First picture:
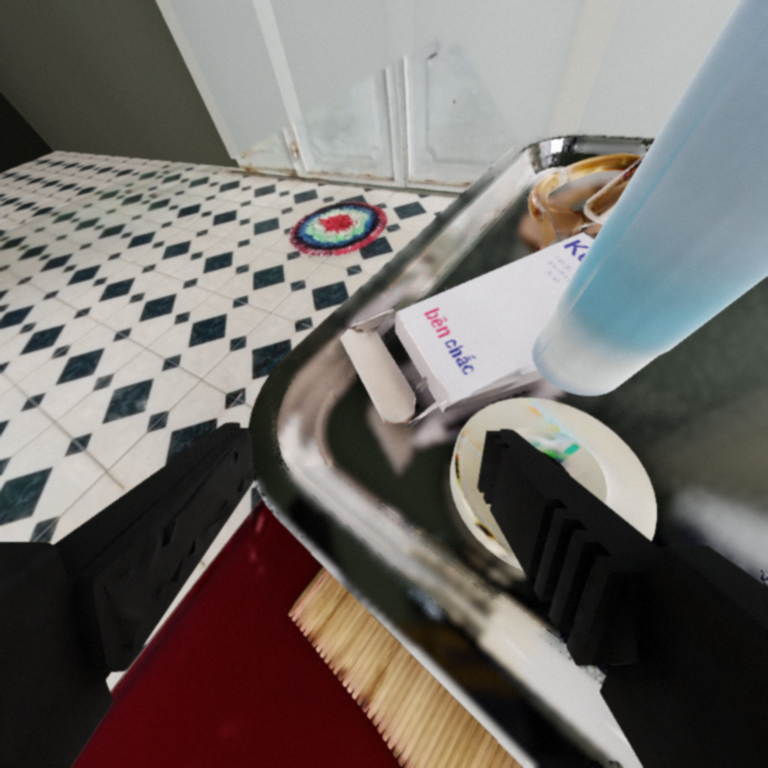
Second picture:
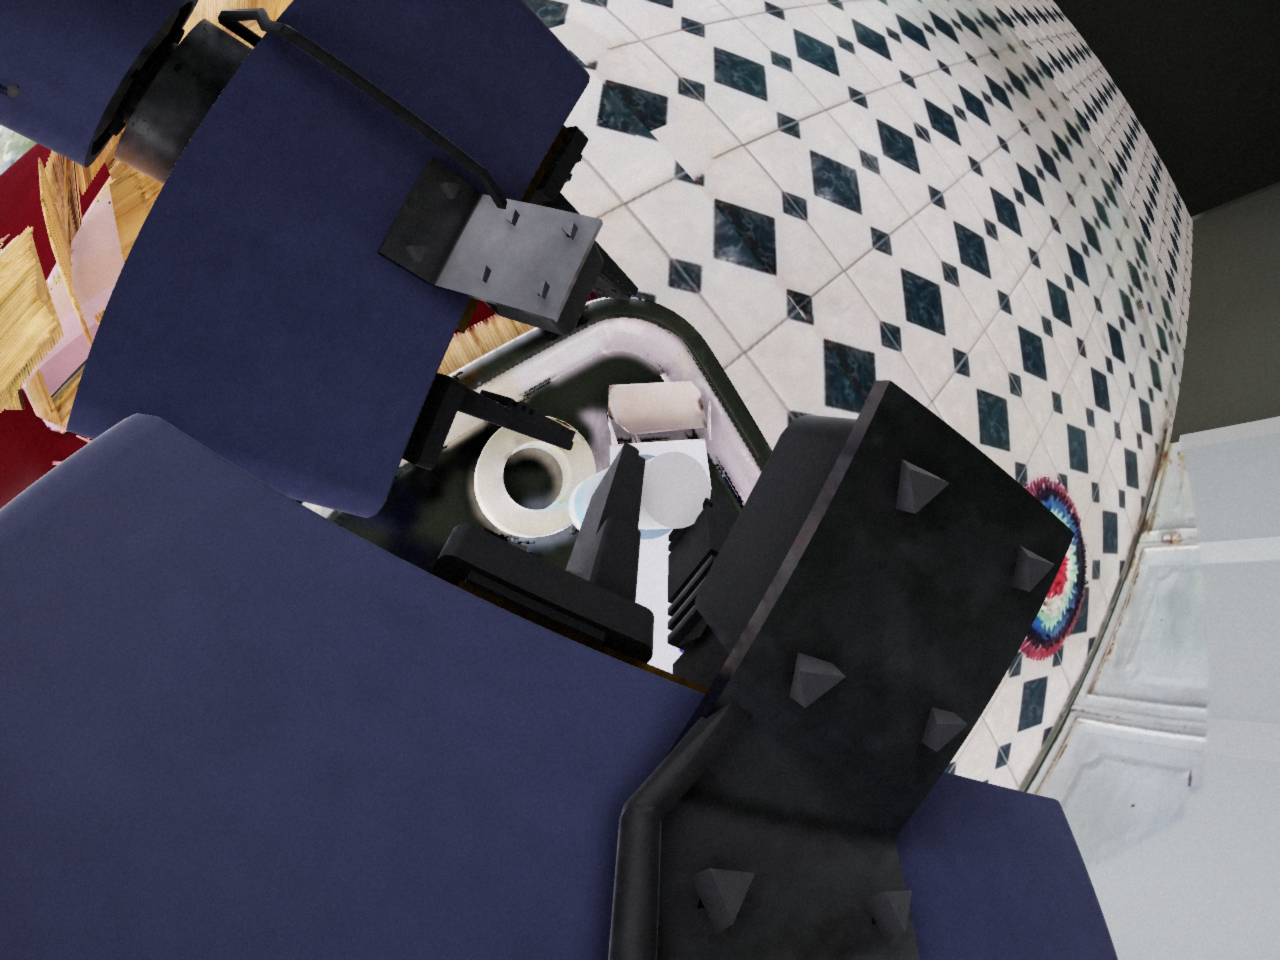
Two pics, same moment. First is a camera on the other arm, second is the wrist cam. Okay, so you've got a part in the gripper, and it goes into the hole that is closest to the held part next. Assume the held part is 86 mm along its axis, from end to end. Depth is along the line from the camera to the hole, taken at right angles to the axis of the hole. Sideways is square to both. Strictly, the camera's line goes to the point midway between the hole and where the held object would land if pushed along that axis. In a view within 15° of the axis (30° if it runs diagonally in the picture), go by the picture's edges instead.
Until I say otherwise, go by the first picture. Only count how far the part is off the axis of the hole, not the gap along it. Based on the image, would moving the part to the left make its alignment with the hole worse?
Yes
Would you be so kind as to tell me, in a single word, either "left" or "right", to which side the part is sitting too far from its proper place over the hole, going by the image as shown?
left
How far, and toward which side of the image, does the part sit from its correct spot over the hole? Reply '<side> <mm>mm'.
left 12.1mm
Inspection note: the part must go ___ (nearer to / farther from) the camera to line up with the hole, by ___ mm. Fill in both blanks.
Nearer to, 19.4 mm
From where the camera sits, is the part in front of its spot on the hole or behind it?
behind
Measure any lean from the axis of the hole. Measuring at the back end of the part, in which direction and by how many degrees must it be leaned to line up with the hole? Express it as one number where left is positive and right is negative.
+4°
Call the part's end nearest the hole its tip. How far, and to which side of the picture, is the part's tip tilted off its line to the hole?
4° to the left
